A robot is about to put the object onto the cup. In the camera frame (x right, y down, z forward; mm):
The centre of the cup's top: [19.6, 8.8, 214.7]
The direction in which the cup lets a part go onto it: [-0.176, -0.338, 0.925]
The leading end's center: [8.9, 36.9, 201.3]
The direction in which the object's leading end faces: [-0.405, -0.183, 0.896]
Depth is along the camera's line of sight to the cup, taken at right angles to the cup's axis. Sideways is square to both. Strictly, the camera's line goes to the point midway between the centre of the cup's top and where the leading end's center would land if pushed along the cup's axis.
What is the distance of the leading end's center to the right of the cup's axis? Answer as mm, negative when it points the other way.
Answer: -22.7
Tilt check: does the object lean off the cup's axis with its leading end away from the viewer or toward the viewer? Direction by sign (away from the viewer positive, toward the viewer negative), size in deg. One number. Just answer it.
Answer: 1
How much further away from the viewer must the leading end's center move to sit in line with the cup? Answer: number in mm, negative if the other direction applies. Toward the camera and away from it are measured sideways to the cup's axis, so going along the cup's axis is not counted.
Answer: -12.9
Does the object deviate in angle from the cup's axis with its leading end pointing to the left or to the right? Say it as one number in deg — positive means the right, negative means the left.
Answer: -16
